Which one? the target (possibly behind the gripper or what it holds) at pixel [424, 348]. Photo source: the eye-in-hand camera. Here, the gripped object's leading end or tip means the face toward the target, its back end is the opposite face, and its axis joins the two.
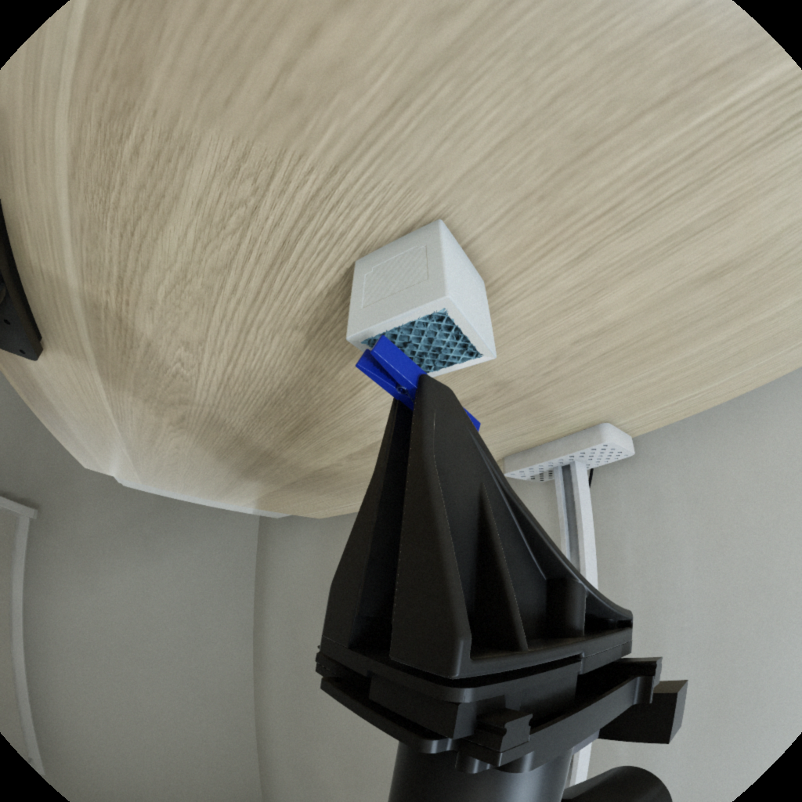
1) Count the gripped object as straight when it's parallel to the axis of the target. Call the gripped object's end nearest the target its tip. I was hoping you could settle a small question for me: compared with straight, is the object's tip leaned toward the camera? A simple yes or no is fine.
No

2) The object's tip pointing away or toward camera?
away

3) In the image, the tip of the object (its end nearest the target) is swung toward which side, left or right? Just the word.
right

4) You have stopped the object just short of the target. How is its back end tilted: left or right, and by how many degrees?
Left, 18°
